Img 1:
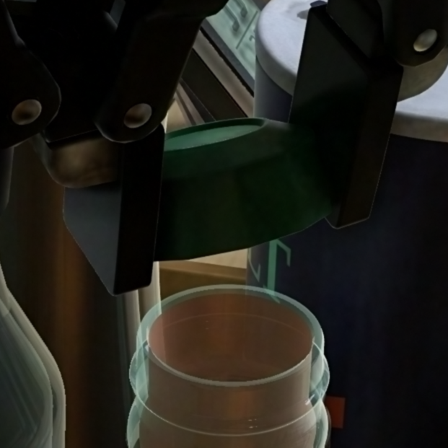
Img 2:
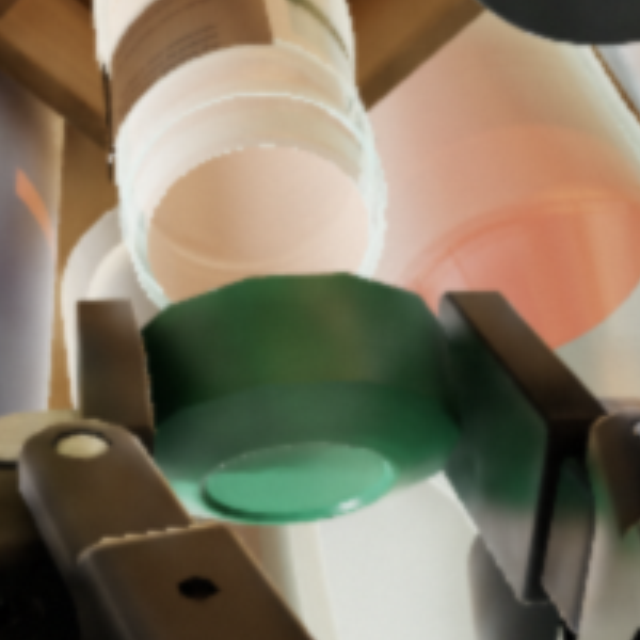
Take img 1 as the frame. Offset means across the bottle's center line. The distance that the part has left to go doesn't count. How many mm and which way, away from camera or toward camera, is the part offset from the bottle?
2 mm away from the camera.
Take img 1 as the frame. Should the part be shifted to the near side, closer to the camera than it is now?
Yes
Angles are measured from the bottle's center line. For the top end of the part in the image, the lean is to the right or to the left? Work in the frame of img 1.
left
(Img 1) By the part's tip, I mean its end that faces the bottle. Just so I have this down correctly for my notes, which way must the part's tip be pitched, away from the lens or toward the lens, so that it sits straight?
Away
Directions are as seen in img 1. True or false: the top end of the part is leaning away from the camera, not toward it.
True
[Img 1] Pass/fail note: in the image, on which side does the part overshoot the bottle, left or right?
Left
